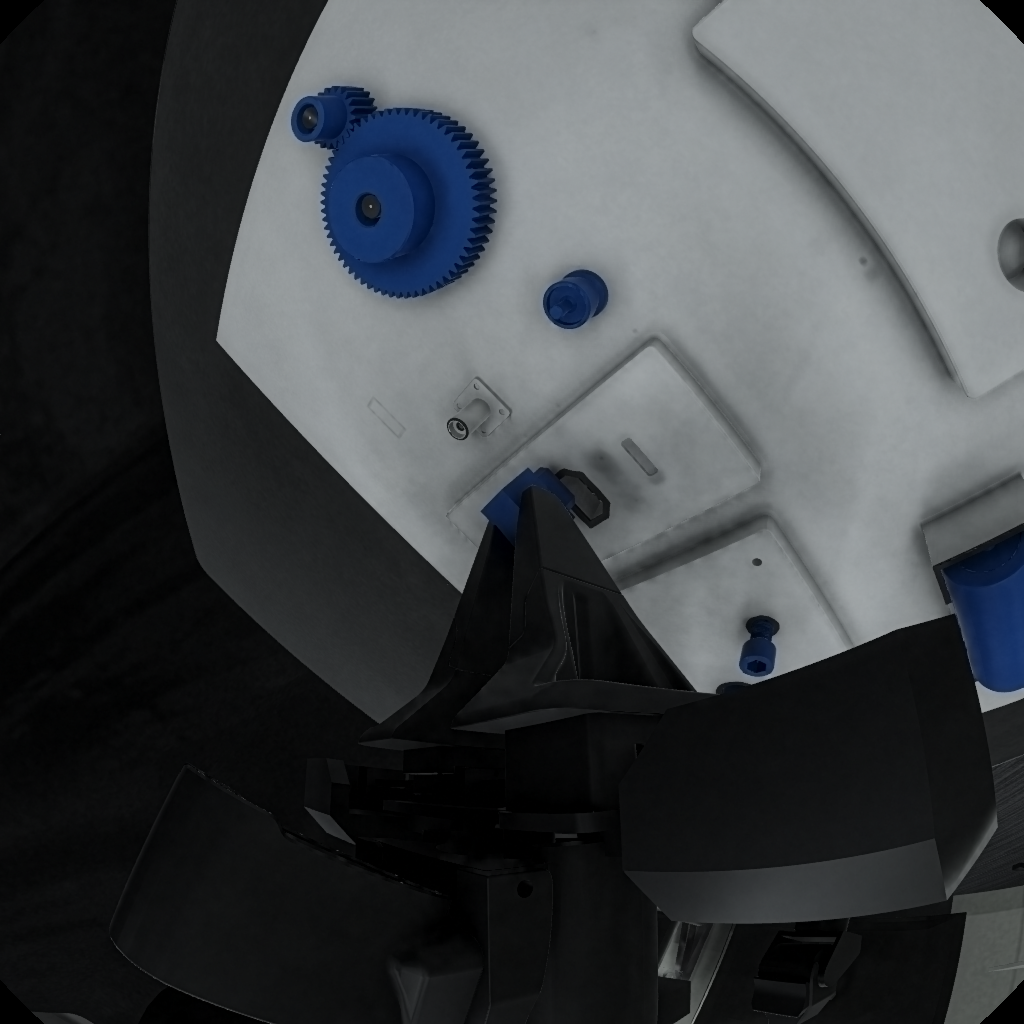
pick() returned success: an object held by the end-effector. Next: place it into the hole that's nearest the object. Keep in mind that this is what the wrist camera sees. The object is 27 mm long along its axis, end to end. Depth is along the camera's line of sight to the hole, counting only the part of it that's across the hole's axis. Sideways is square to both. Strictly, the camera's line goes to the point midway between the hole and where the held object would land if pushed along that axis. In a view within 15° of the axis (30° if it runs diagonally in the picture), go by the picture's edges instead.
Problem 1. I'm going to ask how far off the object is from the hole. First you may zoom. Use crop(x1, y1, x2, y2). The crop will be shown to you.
crop(450, 370, 650, 570)
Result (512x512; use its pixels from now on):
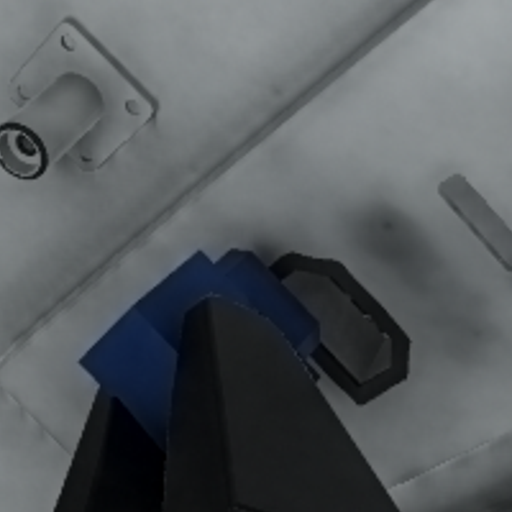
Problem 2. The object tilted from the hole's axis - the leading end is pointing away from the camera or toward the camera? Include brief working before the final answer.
If it were straight, the object would be seen about 43° from end-on
It's seen about 36° from end-on
Its rear end leans 43 - 36 = 7° toward the camera, so its leading end points away from the camera
Answer: Away
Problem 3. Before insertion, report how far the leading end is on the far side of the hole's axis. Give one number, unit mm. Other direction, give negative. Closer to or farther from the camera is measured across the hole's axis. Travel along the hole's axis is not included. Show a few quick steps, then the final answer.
Leading end at [267, 303], hole at [337, 324]
Gap along the axis ≈ 4.6 mm
Pushed straight in, it lands at [280, 283]
Its miss has a component of 3.2 px toward the camera
Scale that way ≈ 5.65 px/mm
Offset = 3.2 / 5.65 = 0.6 mm
Answer: -0.6
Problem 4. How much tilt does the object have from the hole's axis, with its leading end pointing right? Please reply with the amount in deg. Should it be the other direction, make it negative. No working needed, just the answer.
6
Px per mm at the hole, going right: 7.6
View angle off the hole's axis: 42 degrees
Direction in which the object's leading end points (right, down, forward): [0.48, -0.45, 0.75]
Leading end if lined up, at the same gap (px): [324, 345]
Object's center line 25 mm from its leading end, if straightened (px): [181, 425]
